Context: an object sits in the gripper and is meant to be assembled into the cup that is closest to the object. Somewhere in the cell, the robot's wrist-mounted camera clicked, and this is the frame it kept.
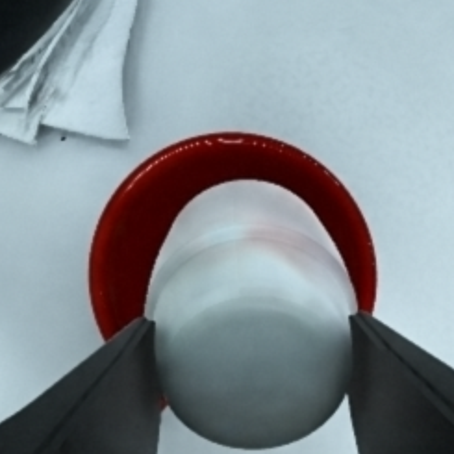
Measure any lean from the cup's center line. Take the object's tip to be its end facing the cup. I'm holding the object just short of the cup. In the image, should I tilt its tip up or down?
Down
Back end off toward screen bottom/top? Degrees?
Toward screen bottom, 26.6°
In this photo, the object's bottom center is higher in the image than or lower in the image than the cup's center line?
Higher
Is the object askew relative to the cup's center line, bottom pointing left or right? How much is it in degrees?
Left, 1.5°
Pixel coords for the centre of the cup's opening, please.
(232, 271)
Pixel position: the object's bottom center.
(246, 260)
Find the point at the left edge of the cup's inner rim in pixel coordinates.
(101, 268)
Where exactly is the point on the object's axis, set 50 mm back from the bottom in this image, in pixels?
(253, 350)
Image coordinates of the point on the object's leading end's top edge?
(249, 179)
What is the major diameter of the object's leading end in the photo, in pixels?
163 px
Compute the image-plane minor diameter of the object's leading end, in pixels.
153 px
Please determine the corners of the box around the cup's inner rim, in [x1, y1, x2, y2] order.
[103, 144, 365, 405]
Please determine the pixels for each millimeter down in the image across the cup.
3.2
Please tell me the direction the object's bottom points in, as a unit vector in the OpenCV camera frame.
[-0.09, -0.25, 0.96]
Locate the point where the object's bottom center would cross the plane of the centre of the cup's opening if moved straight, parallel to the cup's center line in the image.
(246, 267)
